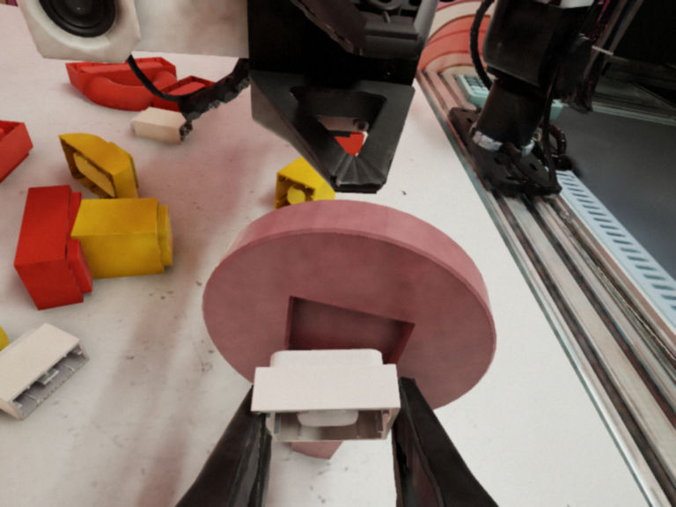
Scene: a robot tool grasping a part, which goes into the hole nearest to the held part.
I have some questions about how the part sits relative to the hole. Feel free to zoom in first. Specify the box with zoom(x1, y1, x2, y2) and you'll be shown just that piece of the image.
zoom(200, 237, 470, 507)
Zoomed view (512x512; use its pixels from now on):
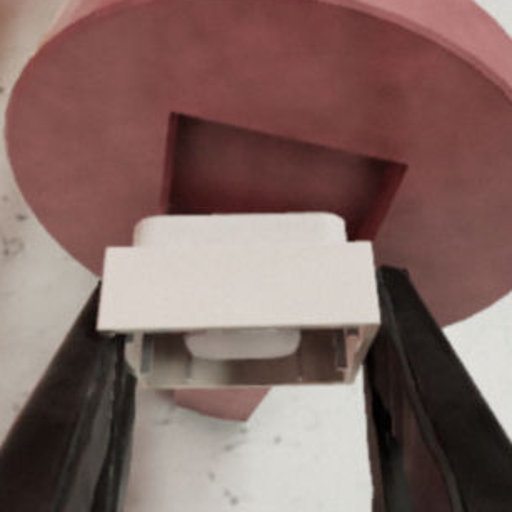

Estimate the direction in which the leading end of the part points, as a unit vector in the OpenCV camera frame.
[-0.02, -0.79, 0.61]

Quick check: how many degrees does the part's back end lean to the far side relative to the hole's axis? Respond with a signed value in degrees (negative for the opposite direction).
12

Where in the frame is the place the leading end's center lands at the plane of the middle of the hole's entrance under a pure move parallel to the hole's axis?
(250,207)

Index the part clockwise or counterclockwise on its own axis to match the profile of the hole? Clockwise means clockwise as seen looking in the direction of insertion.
Clockwise

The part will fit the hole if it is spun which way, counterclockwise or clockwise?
clockwise

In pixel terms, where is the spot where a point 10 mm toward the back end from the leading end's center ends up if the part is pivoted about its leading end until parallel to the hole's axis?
(228,318)

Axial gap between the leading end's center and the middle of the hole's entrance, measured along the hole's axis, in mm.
7.7 mm

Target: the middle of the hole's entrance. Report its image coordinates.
(269,209)

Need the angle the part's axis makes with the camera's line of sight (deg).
70

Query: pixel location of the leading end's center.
(242,252)

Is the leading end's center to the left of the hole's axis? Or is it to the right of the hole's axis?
Left

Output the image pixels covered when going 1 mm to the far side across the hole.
4.1

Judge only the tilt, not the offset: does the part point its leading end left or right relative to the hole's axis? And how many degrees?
11 deg left

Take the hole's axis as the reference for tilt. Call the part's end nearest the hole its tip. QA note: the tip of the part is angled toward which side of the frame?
Left
